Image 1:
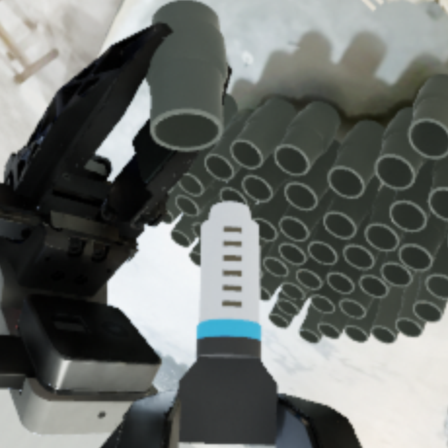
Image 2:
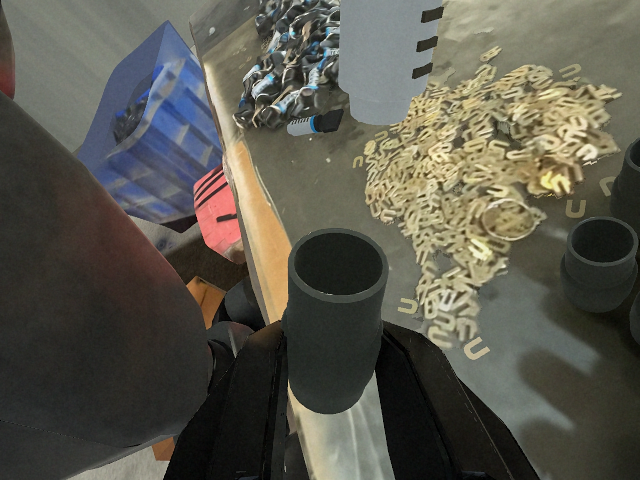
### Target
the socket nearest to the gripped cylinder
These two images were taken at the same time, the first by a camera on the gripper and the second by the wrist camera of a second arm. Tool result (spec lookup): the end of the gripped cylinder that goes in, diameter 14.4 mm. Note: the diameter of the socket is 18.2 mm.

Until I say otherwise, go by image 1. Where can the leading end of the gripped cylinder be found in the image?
(230, 210)

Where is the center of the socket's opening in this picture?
(186, 132)

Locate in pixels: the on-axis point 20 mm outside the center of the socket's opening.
(186, 192)

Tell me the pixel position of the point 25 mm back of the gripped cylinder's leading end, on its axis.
(229, 304)

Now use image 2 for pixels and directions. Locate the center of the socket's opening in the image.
(338, 259)

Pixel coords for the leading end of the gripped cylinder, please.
(378, 112)

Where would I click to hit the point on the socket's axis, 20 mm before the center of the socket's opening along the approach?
(345, 175)

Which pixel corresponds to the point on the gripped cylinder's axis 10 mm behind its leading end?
(385, 50)

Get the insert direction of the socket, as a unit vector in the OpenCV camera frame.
[-0.02, 0.75, 0.66]

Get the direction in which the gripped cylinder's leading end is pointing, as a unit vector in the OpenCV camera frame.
[0.01, 0.73, 0.68]

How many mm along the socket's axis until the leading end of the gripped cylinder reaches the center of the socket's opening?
26.8 mm

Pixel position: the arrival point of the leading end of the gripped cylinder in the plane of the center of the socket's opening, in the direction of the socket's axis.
(362, 229)

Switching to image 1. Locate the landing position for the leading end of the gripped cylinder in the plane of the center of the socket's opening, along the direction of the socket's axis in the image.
(225, 126)

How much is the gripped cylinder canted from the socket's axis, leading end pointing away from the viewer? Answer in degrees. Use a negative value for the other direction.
1

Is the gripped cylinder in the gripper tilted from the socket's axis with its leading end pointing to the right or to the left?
Right

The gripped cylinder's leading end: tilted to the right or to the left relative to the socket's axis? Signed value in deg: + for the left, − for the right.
-2

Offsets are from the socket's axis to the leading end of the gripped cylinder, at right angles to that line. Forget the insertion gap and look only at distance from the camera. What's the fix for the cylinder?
Move it away from the camera.

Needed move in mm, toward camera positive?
-2.6 mm
